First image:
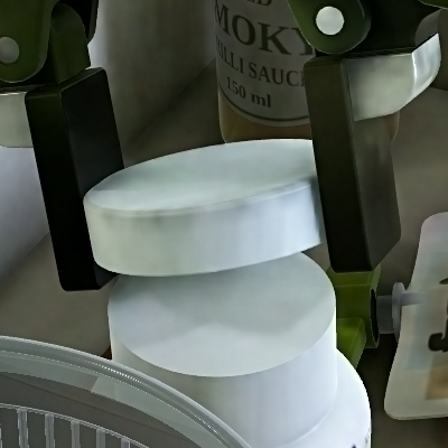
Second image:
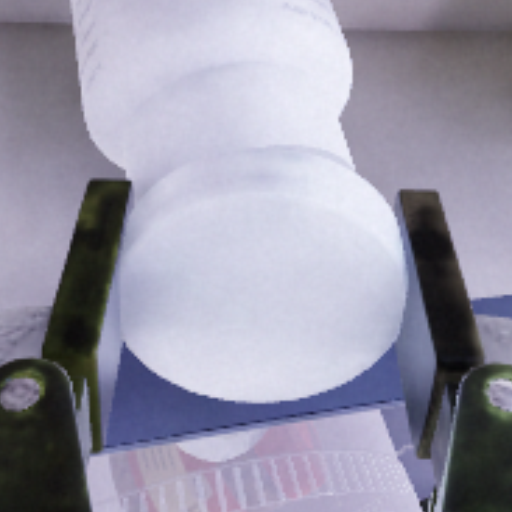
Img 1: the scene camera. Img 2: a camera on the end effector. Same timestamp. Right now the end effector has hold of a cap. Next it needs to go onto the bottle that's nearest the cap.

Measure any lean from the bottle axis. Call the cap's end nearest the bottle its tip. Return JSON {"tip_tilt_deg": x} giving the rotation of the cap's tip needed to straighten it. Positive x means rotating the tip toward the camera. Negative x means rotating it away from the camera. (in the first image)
{"tip_tilt_deg": -21.5}
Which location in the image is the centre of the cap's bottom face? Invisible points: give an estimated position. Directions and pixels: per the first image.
(223, 235)
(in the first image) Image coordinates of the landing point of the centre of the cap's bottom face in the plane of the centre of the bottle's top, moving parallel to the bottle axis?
(226, 286)
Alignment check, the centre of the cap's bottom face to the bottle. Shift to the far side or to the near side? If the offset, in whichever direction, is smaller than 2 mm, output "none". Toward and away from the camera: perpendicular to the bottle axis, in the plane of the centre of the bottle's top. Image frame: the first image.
Near side
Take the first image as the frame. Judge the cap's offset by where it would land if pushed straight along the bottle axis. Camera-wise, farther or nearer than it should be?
Farther
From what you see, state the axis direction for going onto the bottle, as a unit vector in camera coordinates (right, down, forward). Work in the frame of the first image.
[0.04, 0.80, 0.60]
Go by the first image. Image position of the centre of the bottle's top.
(221, 302)
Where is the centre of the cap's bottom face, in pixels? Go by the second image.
(262, 257)
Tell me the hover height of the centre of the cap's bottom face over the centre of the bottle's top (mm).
11
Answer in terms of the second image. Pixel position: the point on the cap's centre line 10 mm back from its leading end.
(262, 302)
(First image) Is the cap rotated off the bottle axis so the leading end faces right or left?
Right
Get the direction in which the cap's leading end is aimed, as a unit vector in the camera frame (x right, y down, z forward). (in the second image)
[-0.04, -0.52, 0.85]
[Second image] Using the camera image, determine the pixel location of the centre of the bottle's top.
(249, 211)
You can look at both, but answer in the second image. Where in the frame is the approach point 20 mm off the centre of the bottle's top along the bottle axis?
(274, 315)
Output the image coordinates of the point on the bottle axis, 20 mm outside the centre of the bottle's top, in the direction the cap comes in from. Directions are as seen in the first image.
(217, 211)
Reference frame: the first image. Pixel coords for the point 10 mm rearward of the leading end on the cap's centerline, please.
(214, 181)
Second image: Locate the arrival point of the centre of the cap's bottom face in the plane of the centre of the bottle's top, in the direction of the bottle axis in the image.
(248, 198)
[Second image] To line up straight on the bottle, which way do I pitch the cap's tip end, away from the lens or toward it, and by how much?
Toward the lens, 20.4°
